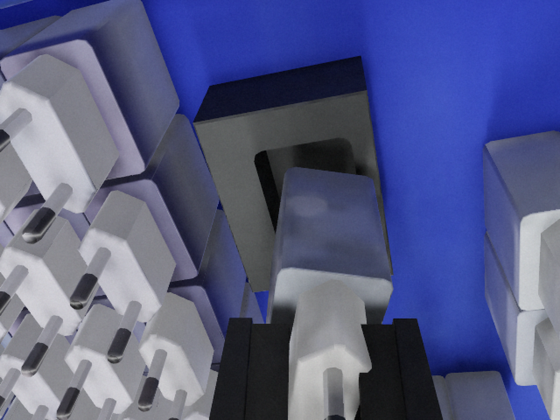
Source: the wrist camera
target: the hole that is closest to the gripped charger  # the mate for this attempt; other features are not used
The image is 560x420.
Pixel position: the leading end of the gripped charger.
(319, 224)

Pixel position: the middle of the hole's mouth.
(313, 203)

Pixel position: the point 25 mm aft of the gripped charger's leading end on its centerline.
(321, 282)

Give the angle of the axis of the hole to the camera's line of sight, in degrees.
34

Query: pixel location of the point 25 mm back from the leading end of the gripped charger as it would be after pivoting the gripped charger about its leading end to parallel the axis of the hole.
(319, 283)

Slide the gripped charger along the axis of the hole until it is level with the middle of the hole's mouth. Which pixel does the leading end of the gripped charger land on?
(319, 206)

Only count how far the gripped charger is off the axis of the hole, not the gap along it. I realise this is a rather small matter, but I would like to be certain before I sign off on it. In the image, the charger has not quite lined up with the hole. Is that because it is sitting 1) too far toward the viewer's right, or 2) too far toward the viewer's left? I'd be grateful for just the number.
1

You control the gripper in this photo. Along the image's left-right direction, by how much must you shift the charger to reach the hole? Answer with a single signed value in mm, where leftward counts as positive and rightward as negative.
+2.0 mm

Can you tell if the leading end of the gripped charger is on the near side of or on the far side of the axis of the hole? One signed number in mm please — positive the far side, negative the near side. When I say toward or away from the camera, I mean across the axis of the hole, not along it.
1.1

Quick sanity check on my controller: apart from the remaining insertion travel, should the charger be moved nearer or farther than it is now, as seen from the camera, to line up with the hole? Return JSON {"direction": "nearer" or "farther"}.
{"direction": "nearer"}

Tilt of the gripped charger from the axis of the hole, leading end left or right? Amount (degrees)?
1° left

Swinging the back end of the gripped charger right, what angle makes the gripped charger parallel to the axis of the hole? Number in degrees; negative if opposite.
-1

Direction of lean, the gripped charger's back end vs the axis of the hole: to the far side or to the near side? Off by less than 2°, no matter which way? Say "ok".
ok

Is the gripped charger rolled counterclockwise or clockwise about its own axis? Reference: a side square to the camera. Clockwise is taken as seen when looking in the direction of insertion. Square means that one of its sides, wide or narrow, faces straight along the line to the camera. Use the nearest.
clockwise

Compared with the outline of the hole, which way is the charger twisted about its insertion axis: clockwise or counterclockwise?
It's twisted clockwise.

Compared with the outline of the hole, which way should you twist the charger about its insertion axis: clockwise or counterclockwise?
Twist it counterclockwise.

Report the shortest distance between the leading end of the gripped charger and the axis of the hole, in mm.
2.3
